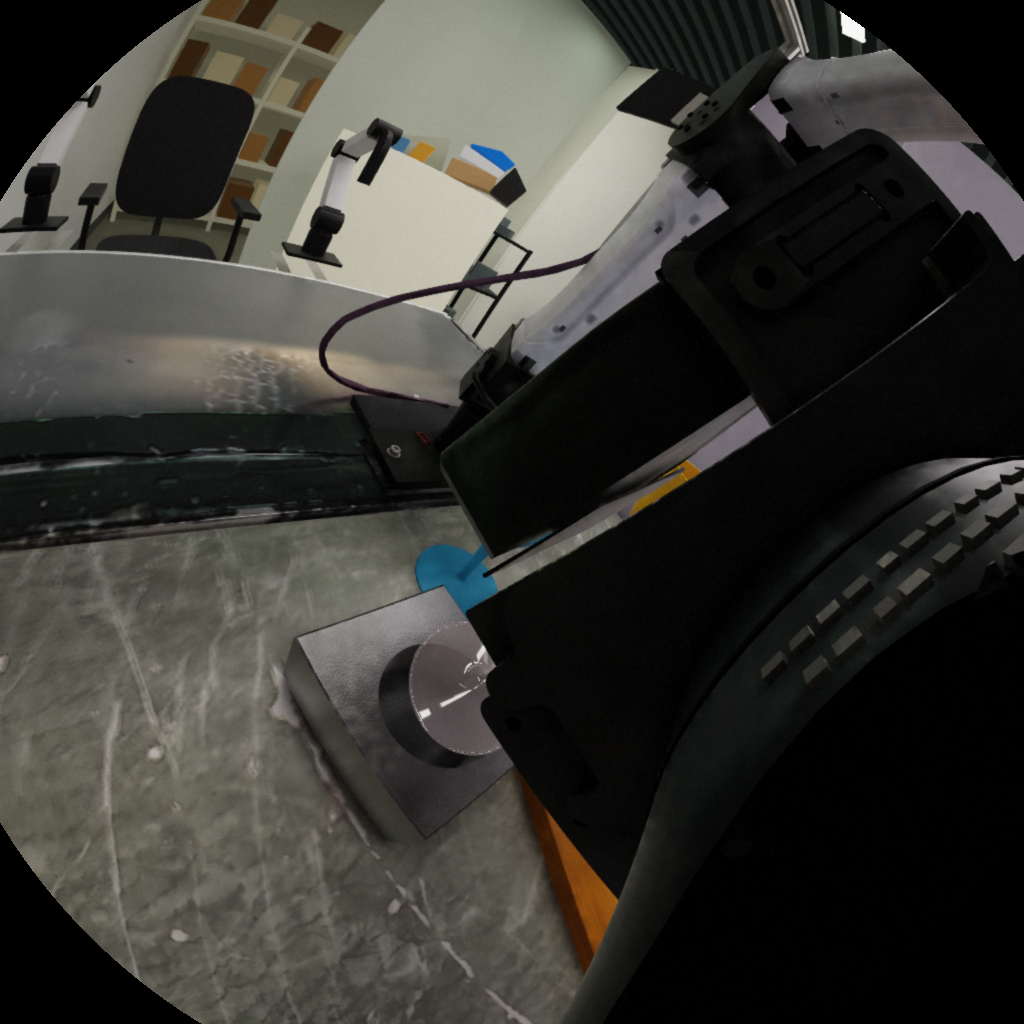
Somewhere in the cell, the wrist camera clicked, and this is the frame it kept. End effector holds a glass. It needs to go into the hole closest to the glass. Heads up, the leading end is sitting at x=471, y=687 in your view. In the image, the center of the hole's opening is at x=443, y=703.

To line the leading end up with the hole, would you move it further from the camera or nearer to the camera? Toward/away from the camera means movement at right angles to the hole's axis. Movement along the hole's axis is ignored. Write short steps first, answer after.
Leading end at x=471, y=687, hole at x=443, y=703
Gap along the axis ≈ 17.1 mm
Pushed straight in, it lands at x=456, y=699
Its miss has a component of 12.1 px further from the camera
Scale that way ≈ 1.58 px/mm
Offset = 12.1 / 1.58 = 7.7 mm
Final answer: Nearer
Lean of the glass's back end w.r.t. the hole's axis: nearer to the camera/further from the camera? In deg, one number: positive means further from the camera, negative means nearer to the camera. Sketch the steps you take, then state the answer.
Leading end at x=471, y=687
10 mm back along its center line: x=482, y=685
If it were straight, that would be at x=481, y=680
The difference has a component of 2.0 px nearer to the camera
At about 1.63 px/mm, that's 2.0 / 1.63 = 1.2 mm
Its back end leans asin(1.2 / 10) = 7° that way, so its leading end points further from the camera
Final answer: -7
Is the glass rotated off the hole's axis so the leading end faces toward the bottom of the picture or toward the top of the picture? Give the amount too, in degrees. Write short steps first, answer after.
Leading end at x=471, y=687
10 mm back along its center line: x=482, y=685
If it were straight, that would be at x=481, y=680
The difference has a component of 4.6 px toward the bottom of the picture
At about 2.09 px/mm, that's 4.6 / 2.09 = 2.2 mm
Its back end leans asin(2.2 / 10) = 13° that way, so its leading end points toward the top of the picture
Final answer: Up, 13 degrees
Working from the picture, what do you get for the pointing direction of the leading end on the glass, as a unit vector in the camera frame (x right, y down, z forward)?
[-0.60, 0.45, 0.66]
